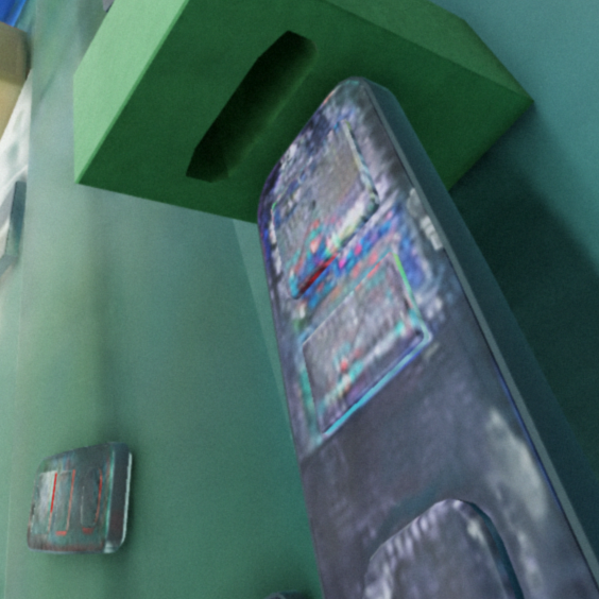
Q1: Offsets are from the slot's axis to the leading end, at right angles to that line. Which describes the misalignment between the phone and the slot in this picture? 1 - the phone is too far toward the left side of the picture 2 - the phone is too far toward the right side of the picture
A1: 2
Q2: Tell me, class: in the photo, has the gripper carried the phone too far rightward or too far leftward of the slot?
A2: It has carried it too far rightward.
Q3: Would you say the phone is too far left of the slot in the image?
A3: No
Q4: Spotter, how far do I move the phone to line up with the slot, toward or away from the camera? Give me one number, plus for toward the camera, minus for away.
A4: +7.3 mm
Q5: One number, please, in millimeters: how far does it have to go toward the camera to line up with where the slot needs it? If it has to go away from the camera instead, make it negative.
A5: +7.3 mm
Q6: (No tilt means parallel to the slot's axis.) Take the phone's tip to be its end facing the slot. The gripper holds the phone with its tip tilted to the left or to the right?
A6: The tip is tilted to the right.
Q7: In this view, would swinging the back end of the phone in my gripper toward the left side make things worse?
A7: Yes
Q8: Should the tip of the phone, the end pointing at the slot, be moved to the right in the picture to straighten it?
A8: No
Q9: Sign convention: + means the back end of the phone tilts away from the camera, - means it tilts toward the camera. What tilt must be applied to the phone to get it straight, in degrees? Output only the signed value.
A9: +5
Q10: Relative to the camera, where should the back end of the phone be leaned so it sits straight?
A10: Away from the camera
